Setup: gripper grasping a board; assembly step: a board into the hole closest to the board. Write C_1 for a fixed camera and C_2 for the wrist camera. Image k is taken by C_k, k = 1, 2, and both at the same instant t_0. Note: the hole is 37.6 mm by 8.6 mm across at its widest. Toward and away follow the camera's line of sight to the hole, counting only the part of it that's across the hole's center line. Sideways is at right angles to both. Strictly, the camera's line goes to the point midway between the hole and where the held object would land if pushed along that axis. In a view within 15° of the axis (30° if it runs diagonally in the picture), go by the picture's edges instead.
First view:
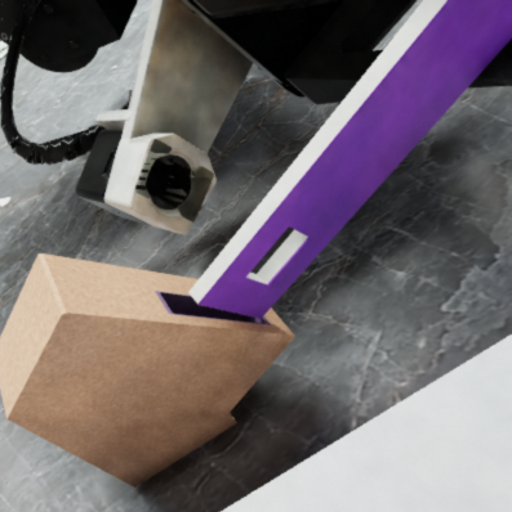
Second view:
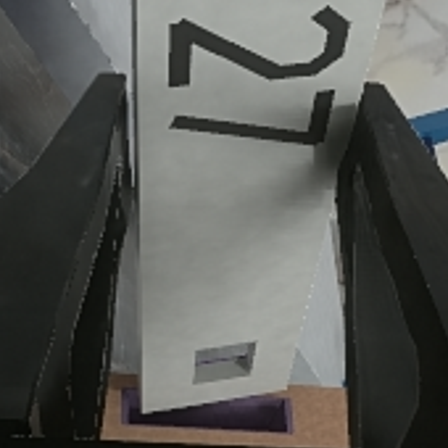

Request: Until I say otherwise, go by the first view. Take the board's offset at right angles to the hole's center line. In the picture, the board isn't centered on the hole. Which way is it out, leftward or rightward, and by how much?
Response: Rightward, 2.2 mm
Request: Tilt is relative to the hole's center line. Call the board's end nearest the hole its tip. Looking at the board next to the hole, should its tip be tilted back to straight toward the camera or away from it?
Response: Its tip should be tilted back away from the camera.
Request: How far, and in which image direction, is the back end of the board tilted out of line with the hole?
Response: 3.7° to the right
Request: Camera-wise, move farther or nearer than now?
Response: Farther
